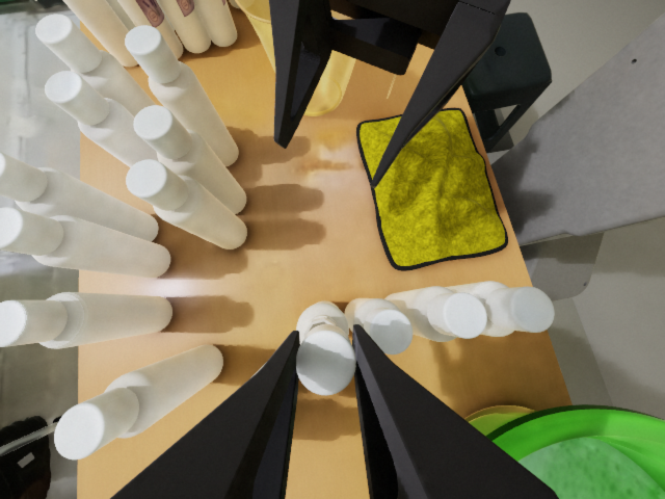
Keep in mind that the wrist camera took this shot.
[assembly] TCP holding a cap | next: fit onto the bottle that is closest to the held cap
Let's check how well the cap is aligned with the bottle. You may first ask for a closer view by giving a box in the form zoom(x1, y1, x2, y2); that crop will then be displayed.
zoom(250, 320, 360, 430)
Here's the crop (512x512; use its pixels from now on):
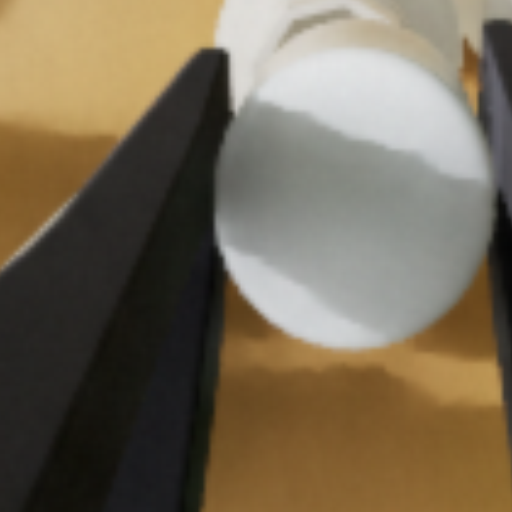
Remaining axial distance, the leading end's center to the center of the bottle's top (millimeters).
Hard to tell from nearly end-on: probably 7 to 22 mm. A side view would settle it.
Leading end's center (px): [357, 140]
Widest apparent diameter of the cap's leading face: 252 px
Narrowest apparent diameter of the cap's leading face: 238 px
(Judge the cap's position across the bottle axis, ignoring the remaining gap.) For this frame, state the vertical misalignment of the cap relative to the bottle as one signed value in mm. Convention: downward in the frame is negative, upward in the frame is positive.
-3.6 mm
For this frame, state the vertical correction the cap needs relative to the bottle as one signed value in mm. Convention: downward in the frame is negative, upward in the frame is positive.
+3.6 mm
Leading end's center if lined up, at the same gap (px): [329, 104]
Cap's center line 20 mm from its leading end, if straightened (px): [355, 190]
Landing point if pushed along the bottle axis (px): [358, 110]
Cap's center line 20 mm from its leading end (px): [355, 189]
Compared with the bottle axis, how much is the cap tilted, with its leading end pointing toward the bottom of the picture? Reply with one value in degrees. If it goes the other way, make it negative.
0
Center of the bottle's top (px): [333, 78]
